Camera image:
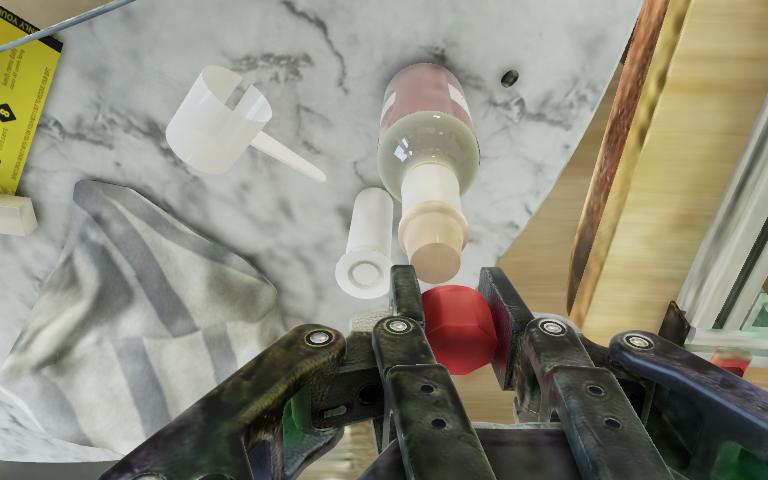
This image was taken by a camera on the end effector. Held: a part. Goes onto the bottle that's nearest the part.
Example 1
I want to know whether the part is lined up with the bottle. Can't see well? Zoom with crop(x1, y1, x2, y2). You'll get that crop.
crop(330, 200, 510, 380)
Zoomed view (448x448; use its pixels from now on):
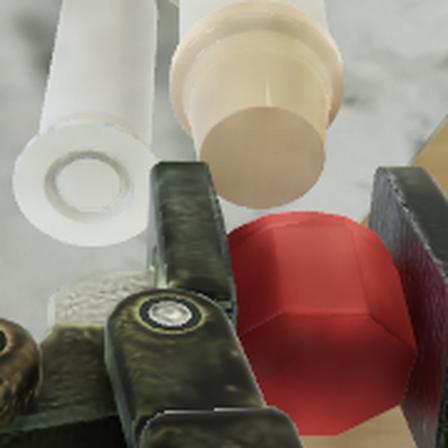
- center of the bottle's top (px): [261, 159]
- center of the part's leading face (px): [294, 278]
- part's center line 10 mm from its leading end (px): [305, 344]
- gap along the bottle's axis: 26 mm
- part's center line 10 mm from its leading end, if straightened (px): [300, 335]
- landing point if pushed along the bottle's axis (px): [282, 154]
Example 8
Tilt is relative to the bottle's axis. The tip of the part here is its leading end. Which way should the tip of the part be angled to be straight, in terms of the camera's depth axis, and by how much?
Away from the camera, 9°
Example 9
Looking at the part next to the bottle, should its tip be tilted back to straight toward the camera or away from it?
Its tip should be tilted back away from the camera.
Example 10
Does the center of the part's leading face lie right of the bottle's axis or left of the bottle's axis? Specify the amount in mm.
3 mm right
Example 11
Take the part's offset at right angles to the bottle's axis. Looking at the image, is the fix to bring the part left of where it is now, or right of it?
The fix is to bring it left.
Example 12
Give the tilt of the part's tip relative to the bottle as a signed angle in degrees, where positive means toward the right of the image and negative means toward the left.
-3°
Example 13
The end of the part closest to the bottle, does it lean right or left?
It leans left.
